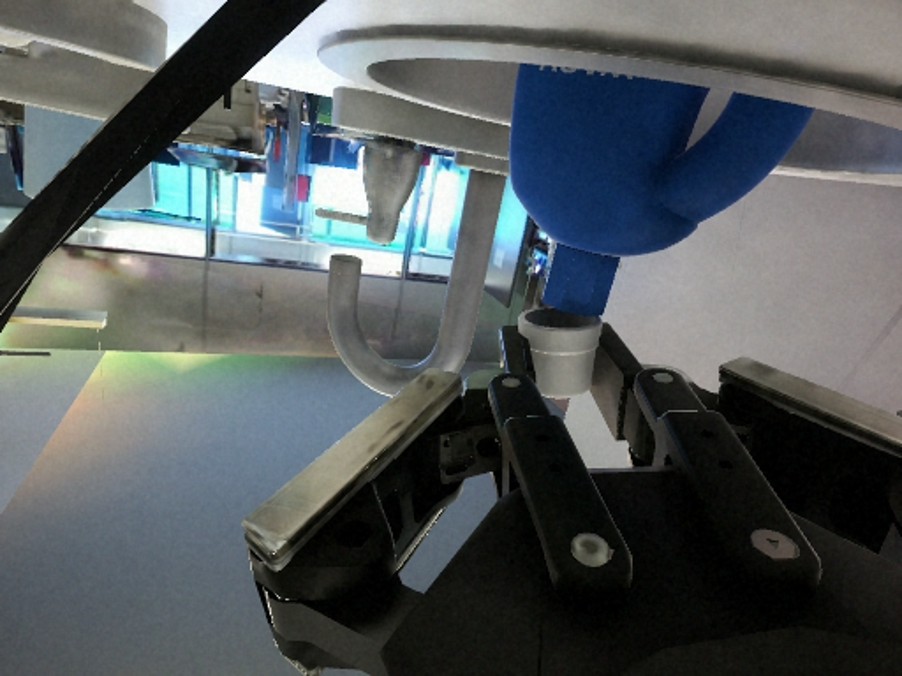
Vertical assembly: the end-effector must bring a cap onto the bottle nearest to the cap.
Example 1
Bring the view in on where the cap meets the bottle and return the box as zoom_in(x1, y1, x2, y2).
zoom_in(490, 260, 670, 440)
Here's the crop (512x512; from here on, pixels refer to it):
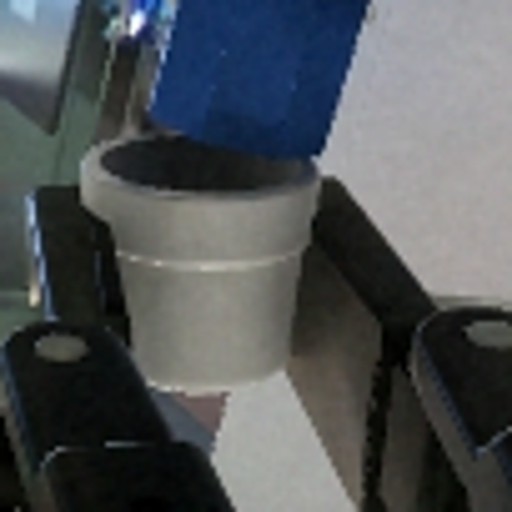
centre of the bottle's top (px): (233, 129)
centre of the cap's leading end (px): (199, 162)
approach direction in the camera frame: [0.18, -0.93, -0.33]
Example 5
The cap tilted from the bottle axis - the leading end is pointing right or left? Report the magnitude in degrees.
left, 11°
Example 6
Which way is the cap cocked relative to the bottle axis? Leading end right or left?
left
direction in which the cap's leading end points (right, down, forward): [-0.02, -0.95, -0.32]
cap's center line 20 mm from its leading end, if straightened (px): (155, 328)
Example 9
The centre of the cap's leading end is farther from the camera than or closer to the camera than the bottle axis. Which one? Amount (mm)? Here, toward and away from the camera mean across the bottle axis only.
Hard to tell from this view: probably between 12 mm closer and 2 mm closer. I'd look again from closer, or from another side.
